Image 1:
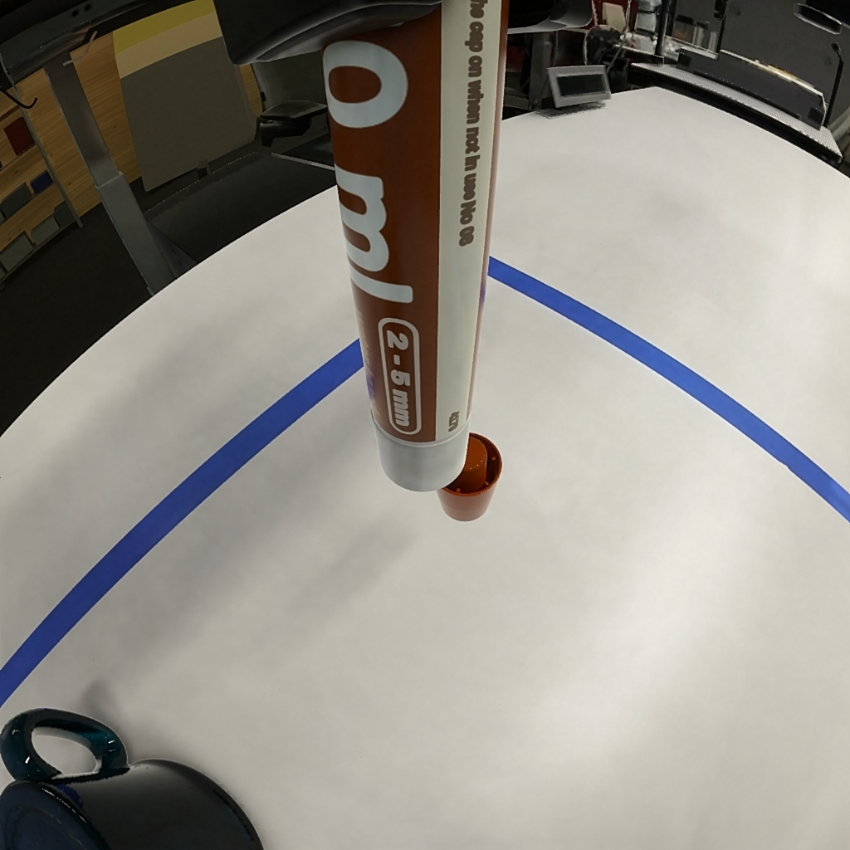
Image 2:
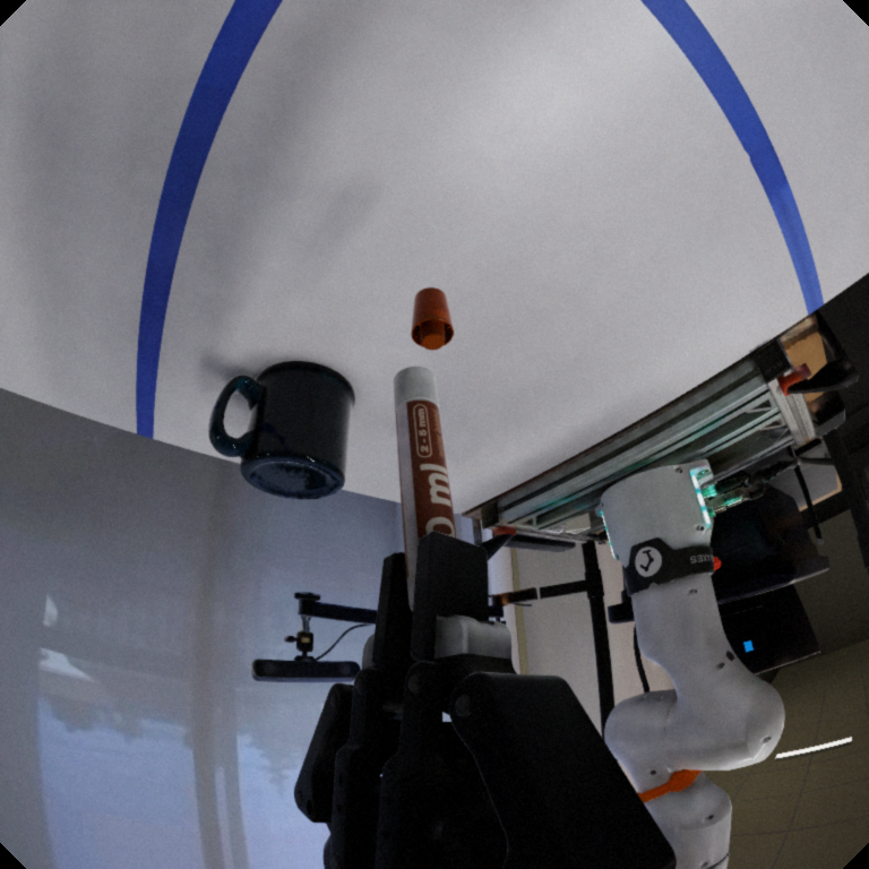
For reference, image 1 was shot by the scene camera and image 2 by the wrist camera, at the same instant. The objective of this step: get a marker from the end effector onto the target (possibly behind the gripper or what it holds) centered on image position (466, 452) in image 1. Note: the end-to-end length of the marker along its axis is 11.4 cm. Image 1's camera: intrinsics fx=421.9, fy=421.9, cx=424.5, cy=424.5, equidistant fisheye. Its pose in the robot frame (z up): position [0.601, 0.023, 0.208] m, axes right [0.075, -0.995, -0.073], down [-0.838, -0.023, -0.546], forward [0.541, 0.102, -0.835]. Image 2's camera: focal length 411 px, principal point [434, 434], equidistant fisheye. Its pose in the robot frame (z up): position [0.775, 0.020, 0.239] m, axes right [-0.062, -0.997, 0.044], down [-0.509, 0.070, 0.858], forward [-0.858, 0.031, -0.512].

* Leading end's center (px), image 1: [422, 454]
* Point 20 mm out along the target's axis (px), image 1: [467, 403]
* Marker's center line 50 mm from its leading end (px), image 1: [417, 224]
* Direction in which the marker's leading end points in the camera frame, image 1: [0.01, 0.59, 0.81]
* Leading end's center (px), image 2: [414, 380]
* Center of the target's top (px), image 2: [433, 343]
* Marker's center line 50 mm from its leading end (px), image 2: [425, 489]
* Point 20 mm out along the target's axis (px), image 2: [435, 380]
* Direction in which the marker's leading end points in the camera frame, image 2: [-0.10, -0.82, 0.56]
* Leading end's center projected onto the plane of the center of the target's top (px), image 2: [413, 357]
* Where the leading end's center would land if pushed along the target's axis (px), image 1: [427, 481]

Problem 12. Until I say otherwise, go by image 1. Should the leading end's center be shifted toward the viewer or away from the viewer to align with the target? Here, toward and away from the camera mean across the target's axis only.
Away

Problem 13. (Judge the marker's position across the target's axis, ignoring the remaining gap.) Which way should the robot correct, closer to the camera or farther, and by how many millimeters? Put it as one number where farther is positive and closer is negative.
+7.1 mm

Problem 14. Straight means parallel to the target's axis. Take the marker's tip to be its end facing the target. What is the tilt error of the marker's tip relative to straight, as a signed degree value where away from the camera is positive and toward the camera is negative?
-3°

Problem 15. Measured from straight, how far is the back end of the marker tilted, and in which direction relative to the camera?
3°, away from the camera

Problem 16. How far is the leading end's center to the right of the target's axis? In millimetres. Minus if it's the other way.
-9.6

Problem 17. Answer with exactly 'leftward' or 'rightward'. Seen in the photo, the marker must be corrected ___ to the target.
rightward
